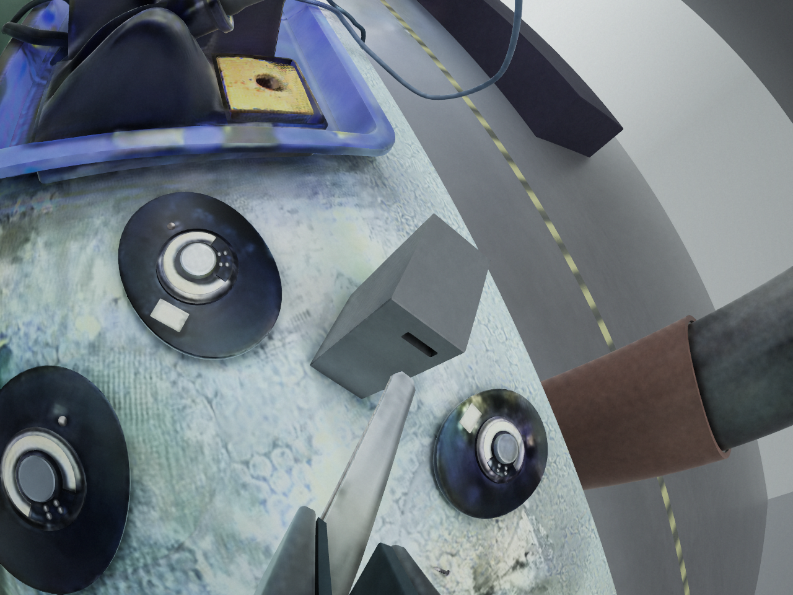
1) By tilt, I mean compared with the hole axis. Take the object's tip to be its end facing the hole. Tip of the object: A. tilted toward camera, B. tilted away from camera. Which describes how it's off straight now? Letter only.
B

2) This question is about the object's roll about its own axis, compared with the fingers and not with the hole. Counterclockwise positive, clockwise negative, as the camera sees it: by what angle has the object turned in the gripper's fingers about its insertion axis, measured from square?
-14°

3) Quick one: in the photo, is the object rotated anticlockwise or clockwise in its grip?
It's rotated clockwise in its grip.

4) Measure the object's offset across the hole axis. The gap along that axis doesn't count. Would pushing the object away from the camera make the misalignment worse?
No
